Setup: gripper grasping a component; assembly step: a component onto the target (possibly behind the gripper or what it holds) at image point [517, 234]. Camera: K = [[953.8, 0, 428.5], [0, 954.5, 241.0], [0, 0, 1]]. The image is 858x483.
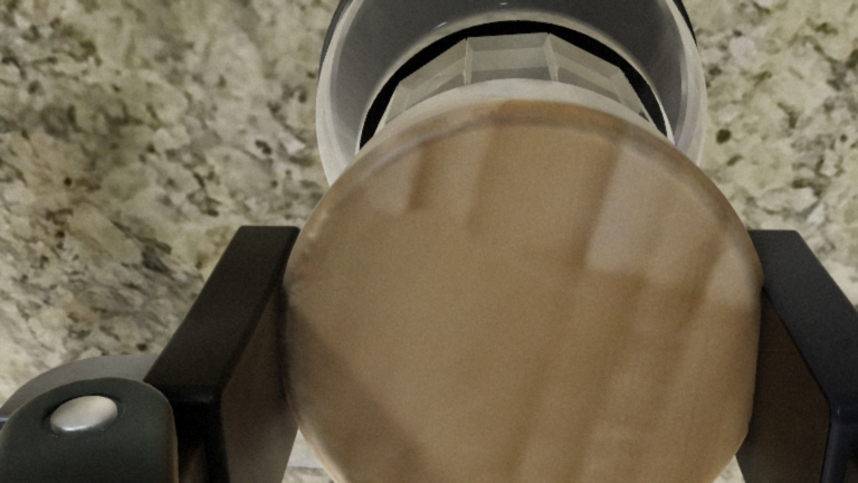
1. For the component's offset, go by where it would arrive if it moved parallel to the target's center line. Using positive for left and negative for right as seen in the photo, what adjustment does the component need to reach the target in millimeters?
-0.7 mm

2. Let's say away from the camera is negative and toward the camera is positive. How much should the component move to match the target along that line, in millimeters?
+3.9 mm

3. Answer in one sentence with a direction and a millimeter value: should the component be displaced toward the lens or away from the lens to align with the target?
It should be displaced 3.9 mm toward the lens.

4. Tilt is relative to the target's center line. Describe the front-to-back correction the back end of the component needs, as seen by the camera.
Leaning away from the camera
